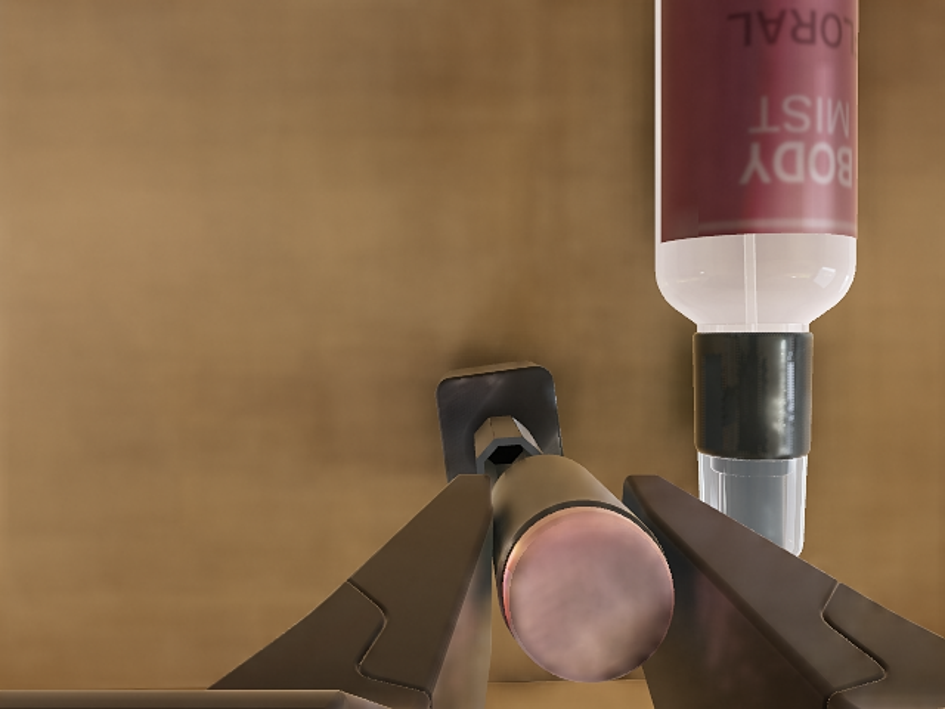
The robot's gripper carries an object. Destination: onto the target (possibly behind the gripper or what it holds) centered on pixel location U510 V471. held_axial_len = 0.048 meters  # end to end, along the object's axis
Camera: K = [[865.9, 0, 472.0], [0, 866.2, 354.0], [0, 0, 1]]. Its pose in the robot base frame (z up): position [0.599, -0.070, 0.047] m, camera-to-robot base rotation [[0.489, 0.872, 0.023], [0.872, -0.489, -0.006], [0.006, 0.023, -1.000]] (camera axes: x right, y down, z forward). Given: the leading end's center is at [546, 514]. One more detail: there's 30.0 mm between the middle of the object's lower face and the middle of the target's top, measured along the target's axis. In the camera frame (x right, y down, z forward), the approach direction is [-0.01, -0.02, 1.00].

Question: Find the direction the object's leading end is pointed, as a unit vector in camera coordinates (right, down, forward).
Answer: [0.00, 0.02, 1.00]

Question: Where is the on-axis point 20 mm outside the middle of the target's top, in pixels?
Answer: [517, 491]

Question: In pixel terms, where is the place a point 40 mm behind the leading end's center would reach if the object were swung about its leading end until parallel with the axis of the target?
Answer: [584, 600]

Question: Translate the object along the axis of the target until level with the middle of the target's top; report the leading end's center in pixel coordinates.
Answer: [531, 479]

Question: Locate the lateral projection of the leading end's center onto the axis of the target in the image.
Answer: [521, 504]

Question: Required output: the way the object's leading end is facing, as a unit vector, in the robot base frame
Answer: [0.05, -0.01, -1.00]

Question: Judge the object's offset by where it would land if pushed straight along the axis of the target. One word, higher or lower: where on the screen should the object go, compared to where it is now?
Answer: higher

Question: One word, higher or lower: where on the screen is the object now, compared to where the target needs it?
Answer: lower

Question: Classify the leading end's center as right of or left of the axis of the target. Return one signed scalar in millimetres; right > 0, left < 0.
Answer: 4

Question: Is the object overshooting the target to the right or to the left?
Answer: right

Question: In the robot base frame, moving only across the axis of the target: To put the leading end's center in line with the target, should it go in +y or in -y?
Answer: -y

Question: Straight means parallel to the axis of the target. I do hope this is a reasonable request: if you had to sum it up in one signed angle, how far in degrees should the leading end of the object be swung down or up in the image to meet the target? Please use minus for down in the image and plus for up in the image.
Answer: +2.7°

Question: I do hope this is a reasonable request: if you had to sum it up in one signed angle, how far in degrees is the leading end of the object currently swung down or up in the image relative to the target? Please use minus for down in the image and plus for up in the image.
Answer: -2.7°

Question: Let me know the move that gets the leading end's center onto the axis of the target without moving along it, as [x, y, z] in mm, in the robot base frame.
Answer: [-3.0, -2.5, 0.0]

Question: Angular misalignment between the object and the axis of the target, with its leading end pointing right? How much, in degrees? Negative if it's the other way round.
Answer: 0.5
